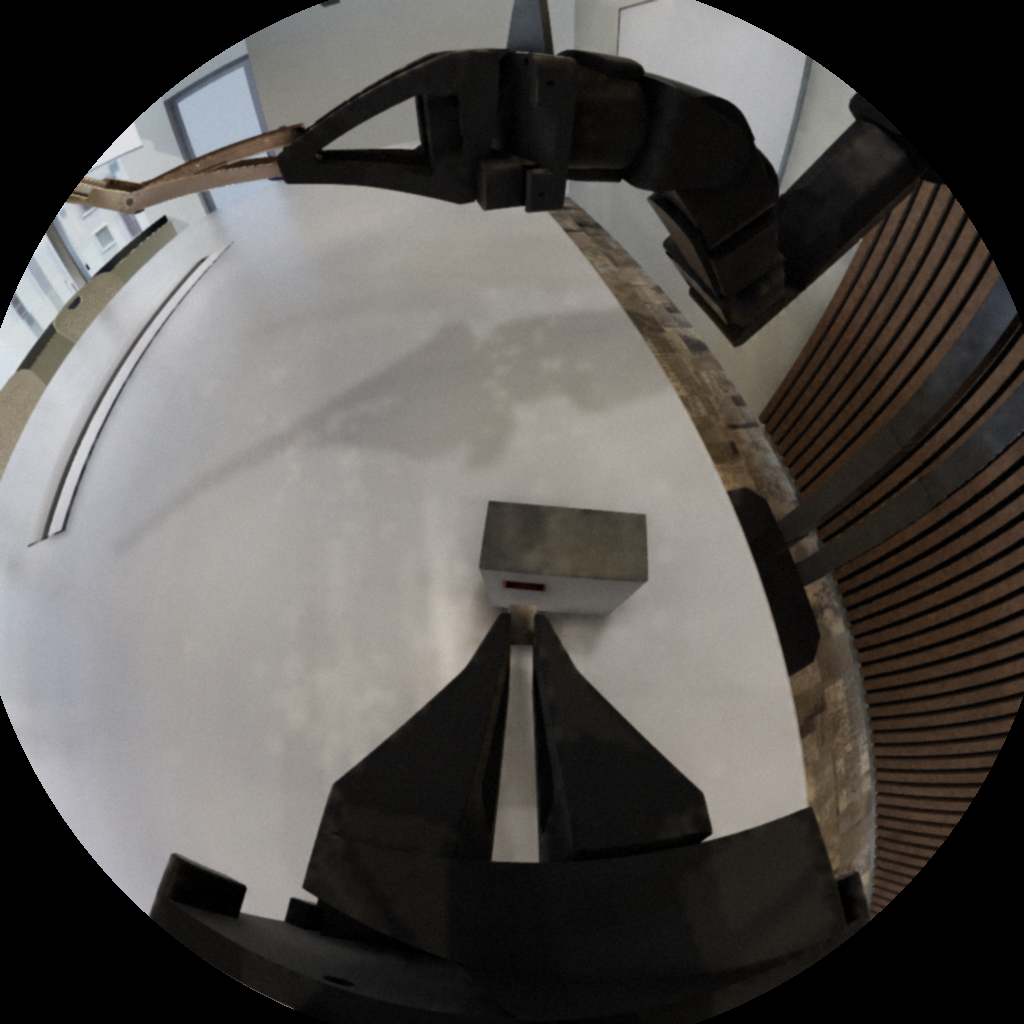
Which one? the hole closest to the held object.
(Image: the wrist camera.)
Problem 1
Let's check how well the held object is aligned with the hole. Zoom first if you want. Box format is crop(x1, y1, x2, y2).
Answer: crop(470, 560, 580, 670)
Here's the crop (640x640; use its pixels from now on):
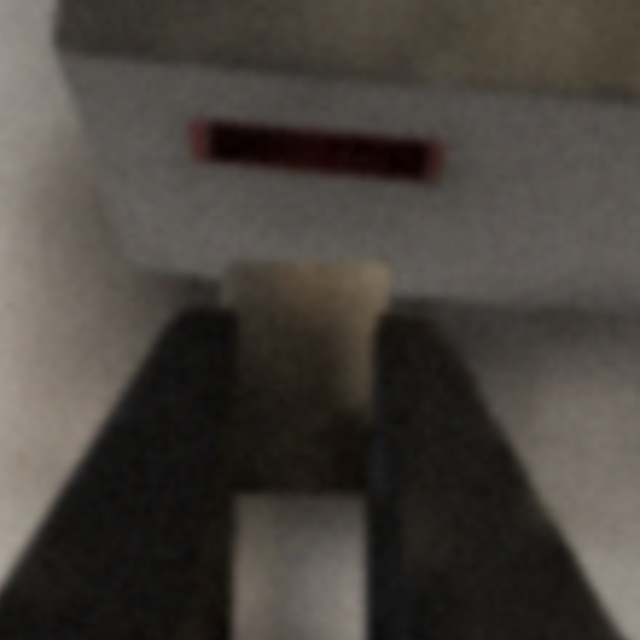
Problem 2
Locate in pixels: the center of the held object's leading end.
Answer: (307, 259)
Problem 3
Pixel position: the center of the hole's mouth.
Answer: (316, 152)
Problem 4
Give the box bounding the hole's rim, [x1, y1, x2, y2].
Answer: [201, 121, 432, 180]
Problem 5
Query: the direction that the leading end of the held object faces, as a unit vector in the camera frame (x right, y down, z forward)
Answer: [0.02, -0.98, 0.18]
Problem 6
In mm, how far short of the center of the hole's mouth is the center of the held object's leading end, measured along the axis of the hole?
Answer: 5.3 mm
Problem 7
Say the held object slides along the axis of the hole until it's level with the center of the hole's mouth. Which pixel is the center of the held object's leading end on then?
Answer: (316, 165)
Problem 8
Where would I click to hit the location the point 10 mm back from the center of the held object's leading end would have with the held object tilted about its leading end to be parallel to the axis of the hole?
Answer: (288, 443)
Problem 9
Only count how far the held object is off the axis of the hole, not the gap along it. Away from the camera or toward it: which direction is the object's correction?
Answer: Toward the camera.
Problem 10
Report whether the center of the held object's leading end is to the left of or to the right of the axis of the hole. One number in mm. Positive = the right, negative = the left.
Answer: +0.1
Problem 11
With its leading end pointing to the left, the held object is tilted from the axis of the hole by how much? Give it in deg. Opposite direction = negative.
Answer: +5
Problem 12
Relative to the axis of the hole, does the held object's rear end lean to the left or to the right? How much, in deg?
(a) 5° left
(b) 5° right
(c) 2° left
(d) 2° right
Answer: b
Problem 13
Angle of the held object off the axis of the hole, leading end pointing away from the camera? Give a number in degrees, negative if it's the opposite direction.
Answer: -16
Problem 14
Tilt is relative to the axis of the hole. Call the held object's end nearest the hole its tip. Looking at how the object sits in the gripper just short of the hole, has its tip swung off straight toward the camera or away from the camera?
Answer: Its tip has swung 16° toward the camera.
